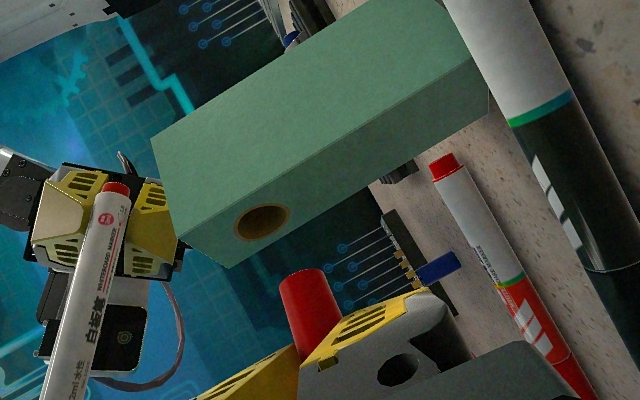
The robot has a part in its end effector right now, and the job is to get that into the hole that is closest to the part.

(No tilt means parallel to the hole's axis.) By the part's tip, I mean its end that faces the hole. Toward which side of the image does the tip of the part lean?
Right
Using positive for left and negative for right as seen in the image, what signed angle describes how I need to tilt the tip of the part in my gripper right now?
4°
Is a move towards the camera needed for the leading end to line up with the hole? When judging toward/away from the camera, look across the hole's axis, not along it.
yes
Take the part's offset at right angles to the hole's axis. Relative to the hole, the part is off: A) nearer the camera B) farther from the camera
B
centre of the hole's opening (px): (261, 222)
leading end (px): (301, 281)
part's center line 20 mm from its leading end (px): (322, 339)
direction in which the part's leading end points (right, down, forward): [-0.33, -0.75, 0.57]
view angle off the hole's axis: 56 deg
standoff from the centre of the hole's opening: 21 mm
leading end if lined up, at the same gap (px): (284, 275)
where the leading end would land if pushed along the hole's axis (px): (279, 230)
